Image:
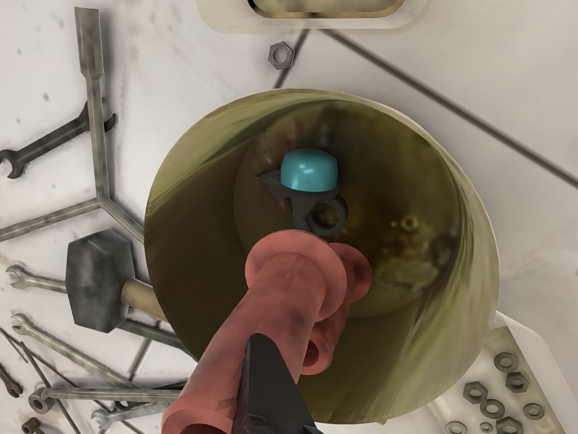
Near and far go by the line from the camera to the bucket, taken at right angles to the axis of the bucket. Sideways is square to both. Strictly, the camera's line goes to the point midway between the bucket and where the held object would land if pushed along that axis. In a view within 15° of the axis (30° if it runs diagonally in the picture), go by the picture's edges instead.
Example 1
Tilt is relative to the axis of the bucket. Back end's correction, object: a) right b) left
b
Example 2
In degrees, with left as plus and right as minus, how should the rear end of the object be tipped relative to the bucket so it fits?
+4°
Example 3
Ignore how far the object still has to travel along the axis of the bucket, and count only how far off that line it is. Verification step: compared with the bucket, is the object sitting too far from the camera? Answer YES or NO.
NO
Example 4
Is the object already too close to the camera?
Yes
